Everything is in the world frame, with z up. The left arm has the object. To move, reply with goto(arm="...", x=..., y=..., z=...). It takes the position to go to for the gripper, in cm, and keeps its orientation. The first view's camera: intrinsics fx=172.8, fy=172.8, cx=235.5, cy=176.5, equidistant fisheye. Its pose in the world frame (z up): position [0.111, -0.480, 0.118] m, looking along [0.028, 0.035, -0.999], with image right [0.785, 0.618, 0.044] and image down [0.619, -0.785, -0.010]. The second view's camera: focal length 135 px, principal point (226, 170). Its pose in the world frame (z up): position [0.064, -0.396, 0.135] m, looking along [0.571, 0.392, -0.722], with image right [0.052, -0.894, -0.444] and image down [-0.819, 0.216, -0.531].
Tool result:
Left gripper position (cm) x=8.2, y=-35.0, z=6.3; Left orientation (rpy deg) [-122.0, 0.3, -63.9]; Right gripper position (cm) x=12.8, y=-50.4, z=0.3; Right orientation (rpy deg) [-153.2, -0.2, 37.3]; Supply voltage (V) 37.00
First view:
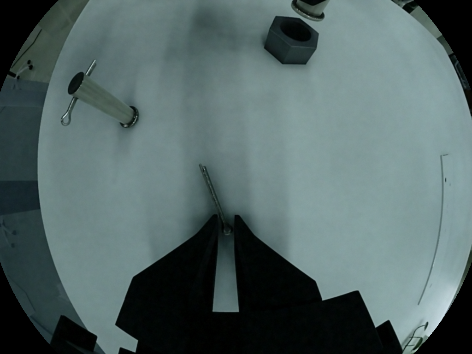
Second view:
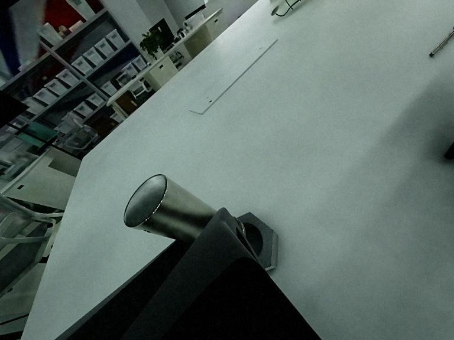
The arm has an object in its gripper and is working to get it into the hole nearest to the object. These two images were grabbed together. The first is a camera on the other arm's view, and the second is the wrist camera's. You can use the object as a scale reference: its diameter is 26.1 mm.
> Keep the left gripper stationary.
goto(arm="left", x=8.2, y=-35.0, z=6.3)
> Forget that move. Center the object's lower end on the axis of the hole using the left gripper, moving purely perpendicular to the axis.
goto(arm="left", x=8.2, y=-35.5, z=6.3)
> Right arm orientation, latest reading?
[-153.2, -0.2, 37.3]
